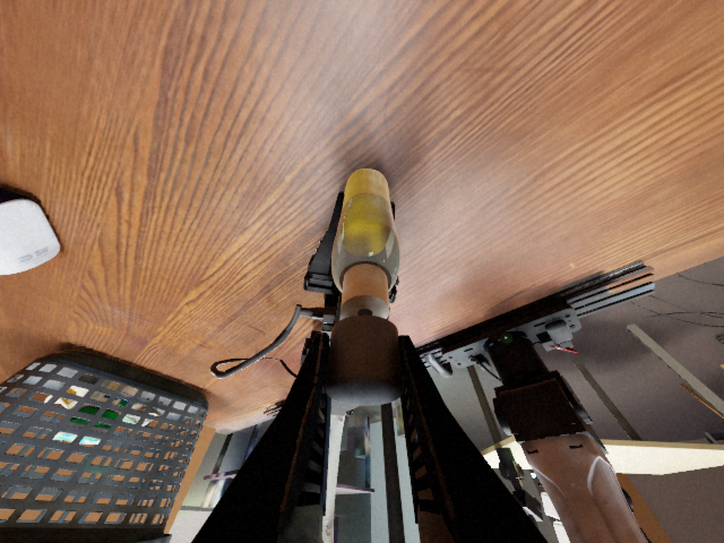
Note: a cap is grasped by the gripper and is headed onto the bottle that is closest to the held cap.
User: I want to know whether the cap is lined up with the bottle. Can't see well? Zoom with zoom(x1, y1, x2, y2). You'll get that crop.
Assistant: zoom(300, 250, 470, 420)
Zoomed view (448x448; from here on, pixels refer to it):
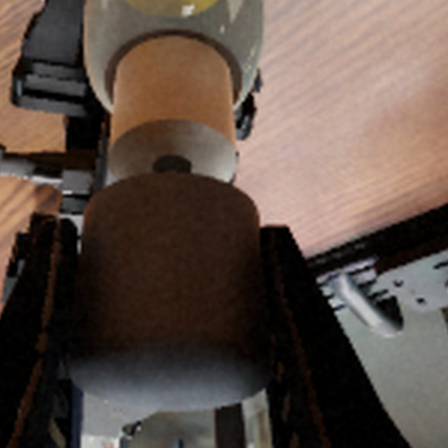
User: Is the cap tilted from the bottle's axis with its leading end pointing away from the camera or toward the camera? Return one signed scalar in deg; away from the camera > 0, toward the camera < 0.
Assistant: -3
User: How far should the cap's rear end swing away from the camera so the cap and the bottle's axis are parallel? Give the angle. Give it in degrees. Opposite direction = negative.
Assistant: -3
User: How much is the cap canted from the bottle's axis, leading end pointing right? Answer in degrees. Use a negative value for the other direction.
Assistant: 0
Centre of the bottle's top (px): [172, 167]
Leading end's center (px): [171, 223]
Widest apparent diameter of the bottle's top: 129 px
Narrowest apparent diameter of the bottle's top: 82 px
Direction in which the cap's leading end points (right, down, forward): [0.01, -0.69, 0.73]
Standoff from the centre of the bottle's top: 13 mm
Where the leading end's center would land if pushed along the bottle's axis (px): [171, 165]
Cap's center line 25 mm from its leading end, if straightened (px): [169, 369]
